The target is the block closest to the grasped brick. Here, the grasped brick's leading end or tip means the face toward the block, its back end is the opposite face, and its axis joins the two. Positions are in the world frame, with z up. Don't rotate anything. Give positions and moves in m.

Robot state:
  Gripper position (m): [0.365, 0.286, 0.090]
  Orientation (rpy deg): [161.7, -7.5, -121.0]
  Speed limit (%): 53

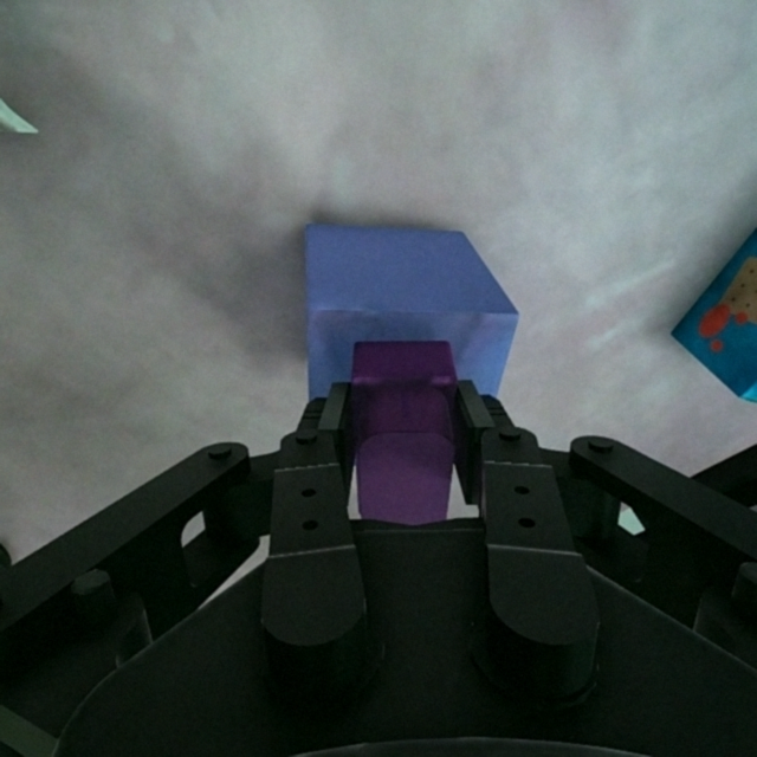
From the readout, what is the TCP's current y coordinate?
0.286

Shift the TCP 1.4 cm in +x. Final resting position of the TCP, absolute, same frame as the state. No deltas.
[0.379, 0.286, 0.090]
